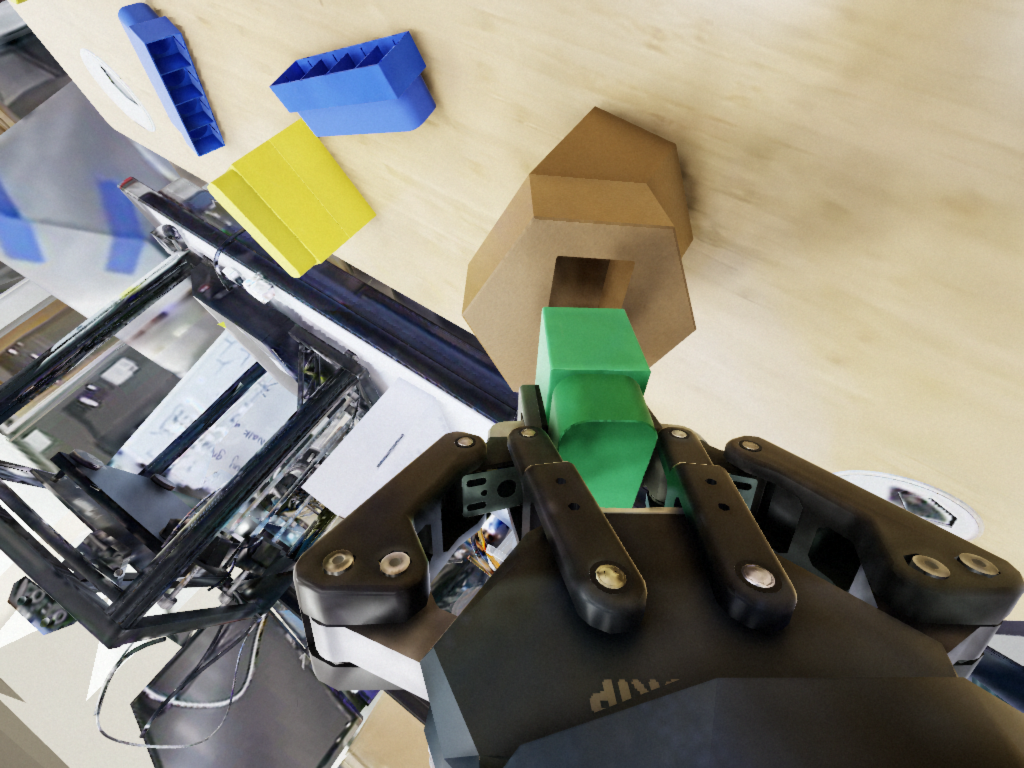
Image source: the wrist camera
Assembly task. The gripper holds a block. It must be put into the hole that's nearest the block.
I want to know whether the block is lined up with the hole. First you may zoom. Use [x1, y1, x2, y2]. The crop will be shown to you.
[360, 160, 820, 620]
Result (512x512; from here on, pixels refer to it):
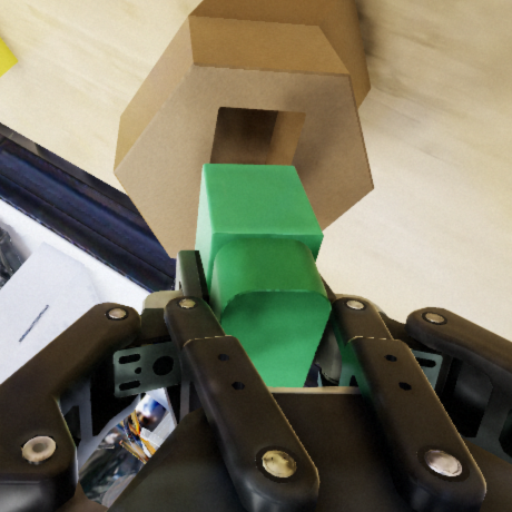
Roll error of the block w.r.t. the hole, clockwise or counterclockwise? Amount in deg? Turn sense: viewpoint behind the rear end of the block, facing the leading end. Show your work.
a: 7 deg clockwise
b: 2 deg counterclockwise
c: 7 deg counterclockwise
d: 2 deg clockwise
Across its leading end, its midline runs from [195, 236] to [278, 238]
Matched to the hole, that would run from [196, 235] to [277, 239]
So it's rolled about 2° counterclockwise
Final answer: b
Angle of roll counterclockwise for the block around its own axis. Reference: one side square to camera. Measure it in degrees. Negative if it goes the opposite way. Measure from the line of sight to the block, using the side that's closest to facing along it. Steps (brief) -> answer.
Across its leading end, its midline runs from [195, 236] to [278, 238]
Square to the camera, that would run from [196, 245] to [278, 229]
So it's rolled about 16° clockwise
Final answer: -16
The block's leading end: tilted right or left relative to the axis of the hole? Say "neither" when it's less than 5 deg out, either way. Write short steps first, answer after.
Leading end at [237, 237]
50 mm back along its center line: [258, 342]
If it were straight, that would be at [255, 350]
The difference has a component of 3.9 px right
At about 3.38 px/mm, that's 3.9 / 3.38 = 1.2 mm
Its rear end leans asin(1.2 / 50) = 1° that way, so its leading end points left
Final answer: neither
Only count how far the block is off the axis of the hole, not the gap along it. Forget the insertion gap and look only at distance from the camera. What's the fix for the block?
Move it toward the camera.
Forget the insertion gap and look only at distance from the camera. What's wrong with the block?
Too far from the camera.
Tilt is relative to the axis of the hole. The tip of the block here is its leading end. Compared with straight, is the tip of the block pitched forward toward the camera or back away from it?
The tip is pitched back away from the camera.
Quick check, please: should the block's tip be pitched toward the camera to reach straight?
Yes
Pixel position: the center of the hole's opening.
[246, 181]
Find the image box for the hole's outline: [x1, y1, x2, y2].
[197, 106, 306, 240]
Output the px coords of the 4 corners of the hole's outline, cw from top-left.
[218, 106], [306, 112], [267, 240], [197, 237]
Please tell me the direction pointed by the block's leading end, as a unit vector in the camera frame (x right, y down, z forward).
[-0.01, -0.64, 0.77]
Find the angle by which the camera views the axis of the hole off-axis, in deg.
37 deg
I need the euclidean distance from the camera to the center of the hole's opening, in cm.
19.8 cm
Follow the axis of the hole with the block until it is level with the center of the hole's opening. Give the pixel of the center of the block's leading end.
[229, 193]
